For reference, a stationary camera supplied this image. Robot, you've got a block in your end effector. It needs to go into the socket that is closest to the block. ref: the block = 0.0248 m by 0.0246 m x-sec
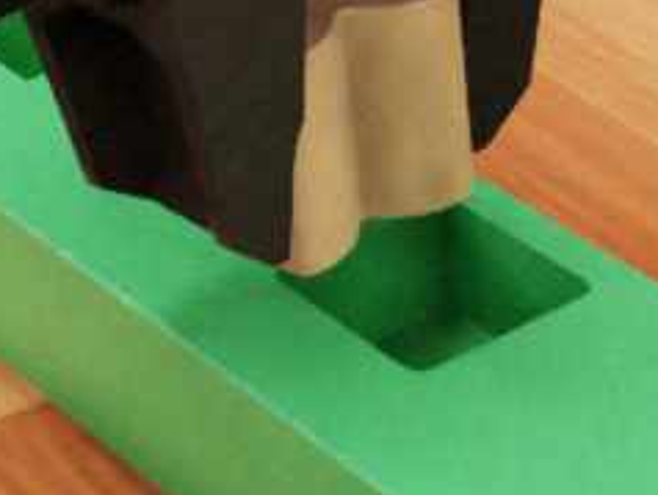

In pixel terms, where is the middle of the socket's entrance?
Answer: [433, 281]
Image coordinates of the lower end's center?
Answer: [323, 197]
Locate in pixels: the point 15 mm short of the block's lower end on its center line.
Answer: [309, 75]
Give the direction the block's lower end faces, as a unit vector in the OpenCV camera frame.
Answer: [0.11, 0.87, 0.49]
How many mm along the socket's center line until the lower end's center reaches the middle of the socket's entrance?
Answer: 11 mm
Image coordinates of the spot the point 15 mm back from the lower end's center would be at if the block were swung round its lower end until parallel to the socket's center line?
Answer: [319, 75]
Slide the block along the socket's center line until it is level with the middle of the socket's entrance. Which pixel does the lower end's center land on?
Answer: [326, 286]
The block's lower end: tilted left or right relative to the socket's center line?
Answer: right
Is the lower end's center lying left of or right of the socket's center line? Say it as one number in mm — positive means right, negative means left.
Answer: -12
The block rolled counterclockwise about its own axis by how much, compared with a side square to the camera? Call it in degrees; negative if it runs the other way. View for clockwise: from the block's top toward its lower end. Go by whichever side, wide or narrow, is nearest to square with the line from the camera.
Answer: +35
